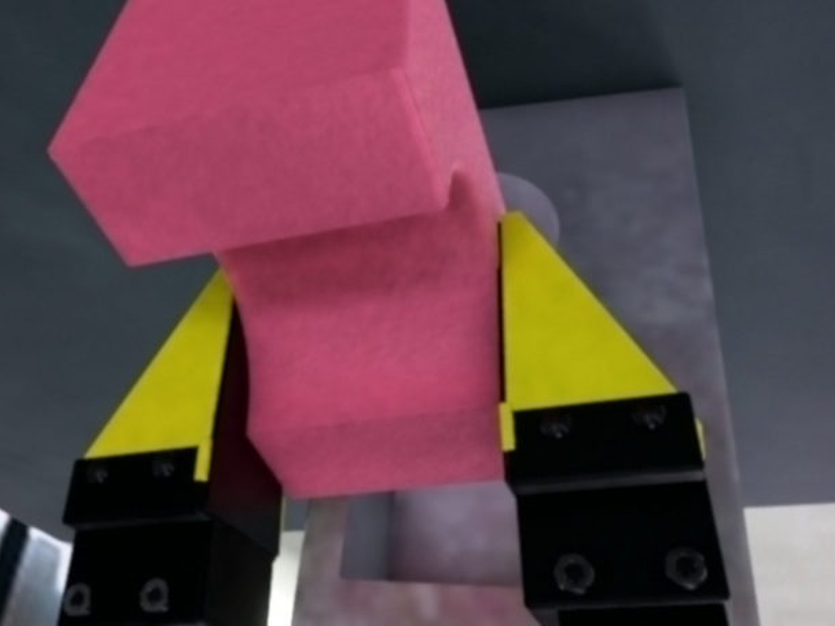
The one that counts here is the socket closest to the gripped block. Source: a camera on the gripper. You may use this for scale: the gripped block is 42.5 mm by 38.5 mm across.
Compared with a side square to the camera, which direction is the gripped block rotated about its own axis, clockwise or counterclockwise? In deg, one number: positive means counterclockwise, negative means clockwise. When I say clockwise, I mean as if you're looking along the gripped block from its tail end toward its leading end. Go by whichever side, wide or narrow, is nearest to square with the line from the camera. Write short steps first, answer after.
Across its leading end, its midline runs from (303, 404) to (536, 375)
Square to the camera, that would run from (306, 441) to (524, 340)
So it's rolled about 22° clockwise
Answer: -22

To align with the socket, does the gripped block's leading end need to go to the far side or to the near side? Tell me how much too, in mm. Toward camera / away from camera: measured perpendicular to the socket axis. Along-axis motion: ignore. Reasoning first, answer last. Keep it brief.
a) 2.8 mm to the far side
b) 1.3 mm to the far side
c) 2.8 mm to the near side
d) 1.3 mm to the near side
Leading end at (415, 390), socket at (458, 479)
Gap along the axis ≈ 32.9 mm
Pushed straight in, it lands at (451, 468)
Its miss has a component of 13.2 px to the far side
Scale that way ≈ 4.64 px/mm
Offset = 13.2 / 4.64 = 2.8 mm
Answer: c

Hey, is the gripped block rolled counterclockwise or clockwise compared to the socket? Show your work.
Across its leading end, its midline runs from (303, 404) to (536, 375)
Matched to the socket, that would run from (305, 396) to (536, 383)
So it's rolled about 5° counterclockwise
Answer: counterclockwise

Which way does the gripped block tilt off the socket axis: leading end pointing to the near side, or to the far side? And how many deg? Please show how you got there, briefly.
Leading end at (415, 390)
50 mm back along its center line: (318, 181)
If it were straight, that would be at (332, 212)
The difference has a component of 37.1 px to the far side
At about 5.12 px/mm, that's 37.1 / 5.12 = 7.2 mm
Its tail end leans asin(7.2 / 50) = 8° that way, so its leading end points to the near side
Answer: 8° to the near side

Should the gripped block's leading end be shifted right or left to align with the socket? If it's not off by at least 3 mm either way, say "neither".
neither

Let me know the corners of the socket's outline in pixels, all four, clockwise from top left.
(363, 389), (572, 385), (577, 590), (338, 579)

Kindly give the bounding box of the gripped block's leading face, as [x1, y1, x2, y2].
[288, 292, 543, 499]

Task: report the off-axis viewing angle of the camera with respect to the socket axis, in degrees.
25

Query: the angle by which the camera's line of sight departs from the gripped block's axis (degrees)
40

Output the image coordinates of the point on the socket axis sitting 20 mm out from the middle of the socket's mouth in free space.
(438, 435)

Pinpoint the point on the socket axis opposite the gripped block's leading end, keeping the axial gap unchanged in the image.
(423, 402)
